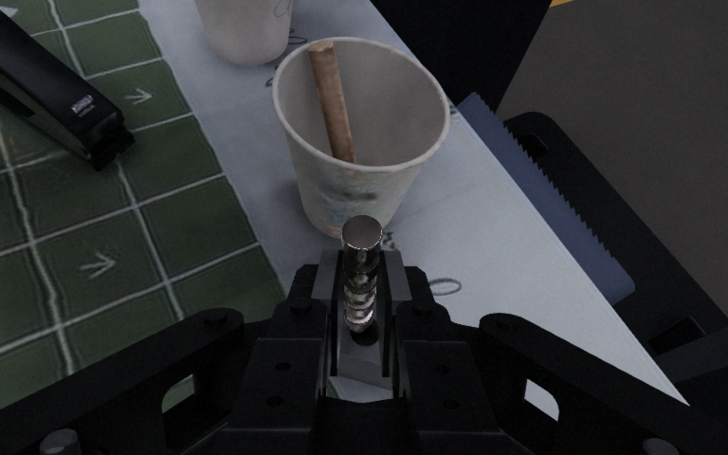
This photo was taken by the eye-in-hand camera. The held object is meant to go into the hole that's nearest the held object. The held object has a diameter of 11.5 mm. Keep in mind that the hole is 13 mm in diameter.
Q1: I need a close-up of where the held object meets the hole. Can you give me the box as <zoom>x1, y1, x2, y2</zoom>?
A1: <zoom>300, 270, 400, 370</zoom>
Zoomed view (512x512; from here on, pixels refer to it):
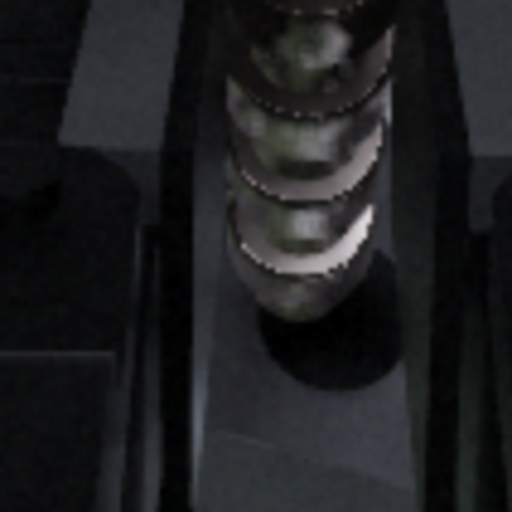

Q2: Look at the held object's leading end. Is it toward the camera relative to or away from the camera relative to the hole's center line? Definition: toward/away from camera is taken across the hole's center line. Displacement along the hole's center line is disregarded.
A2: Away

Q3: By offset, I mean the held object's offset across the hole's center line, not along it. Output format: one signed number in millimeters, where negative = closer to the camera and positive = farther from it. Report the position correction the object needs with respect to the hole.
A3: -0.9

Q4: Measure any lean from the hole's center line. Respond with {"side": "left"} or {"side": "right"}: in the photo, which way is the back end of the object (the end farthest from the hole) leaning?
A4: {"side": "left"}

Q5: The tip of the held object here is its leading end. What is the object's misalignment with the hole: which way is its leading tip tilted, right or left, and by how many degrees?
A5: Right, 5.3 degrees

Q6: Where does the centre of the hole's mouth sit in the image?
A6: [335, 312]

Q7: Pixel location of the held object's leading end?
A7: [299, 275]

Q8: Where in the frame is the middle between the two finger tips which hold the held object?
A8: [309, 91]

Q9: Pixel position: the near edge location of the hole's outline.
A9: [308, 386]

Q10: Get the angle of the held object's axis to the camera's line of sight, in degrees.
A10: 18.4 degrees

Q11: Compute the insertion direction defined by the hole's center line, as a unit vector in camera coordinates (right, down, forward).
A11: [-0.12, 0.48, 0.87]

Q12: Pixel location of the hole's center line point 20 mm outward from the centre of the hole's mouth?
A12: [368, 230]

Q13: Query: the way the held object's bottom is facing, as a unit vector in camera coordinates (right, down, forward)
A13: [-0.02, 0.49, 0.87]

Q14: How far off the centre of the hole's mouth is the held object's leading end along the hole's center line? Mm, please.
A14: 2.5 mm

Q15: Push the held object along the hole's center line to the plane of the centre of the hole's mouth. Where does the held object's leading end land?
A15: [296, 285]

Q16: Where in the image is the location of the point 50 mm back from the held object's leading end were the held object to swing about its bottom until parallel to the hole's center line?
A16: [386, 26]

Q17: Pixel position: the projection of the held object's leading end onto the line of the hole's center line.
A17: [339, 302]
